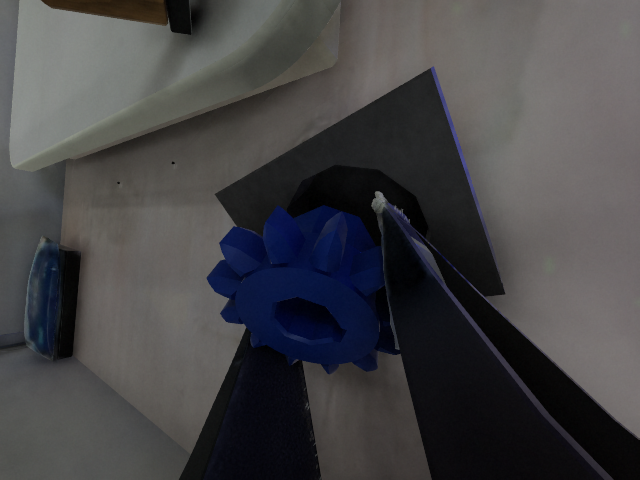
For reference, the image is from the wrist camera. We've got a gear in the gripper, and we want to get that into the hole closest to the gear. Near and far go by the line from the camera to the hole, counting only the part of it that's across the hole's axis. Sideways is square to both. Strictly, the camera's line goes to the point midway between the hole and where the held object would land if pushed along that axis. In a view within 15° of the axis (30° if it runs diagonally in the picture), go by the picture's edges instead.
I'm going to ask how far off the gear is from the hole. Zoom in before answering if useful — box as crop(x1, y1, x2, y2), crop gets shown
crop(190, 70, 490, 370)
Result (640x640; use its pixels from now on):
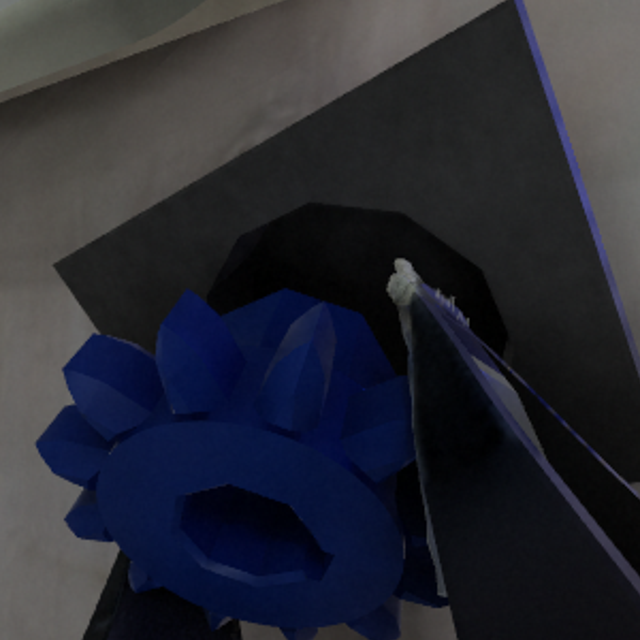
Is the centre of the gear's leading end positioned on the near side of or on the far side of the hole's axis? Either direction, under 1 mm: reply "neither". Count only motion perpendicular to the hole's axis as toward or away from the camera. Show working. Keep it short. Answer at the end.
Leading end at (299, 371), hole at (345, 355)
Gap along the axis ≈ 4.1 mm
Pushed straight in, it lands at (308, 357)
Its miss has a component of 19.4 px to the far side
Scale that way ≈ 5.35 px/mm
Offset = 19.4 / 5.35 = 3.6 mm
So: far side
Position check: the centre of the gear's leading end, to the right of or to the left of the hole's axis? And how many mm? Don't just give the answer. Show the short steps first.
Leading end at (299, 371), hole at (345, 355)
Gap along the axis ≈ 4.1 mm
Pushed straight in, it lands at (308, 357)
Its miss has a component of 31.8 px left
Scale that way ≈ 6.64 px/mm
Offset = 31.8 / 6.64 = 4.8 mm
So: left, 4.8 mm
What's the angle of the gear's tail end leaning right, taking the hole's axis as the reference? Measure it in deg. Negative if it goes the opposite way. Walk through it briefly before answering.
Leading end at (299, 371)
30 mm back along its center line: (243, 539)
If it were straight, that would be at (206, 521)
The difference has a component of 40.8 px right
At about 9.38 px/mm, that's 40.8 / 9.38 = 4.3 mm
Its tail end leans asin(4.3 / 30) = 8° that way, so its leading end points left
So: 8
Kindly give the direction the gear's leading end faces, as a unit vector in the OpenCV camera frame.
[0.23, -0.59, 0.78]
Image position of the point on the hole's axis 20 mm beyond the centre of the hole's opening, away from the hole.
(301, 440)
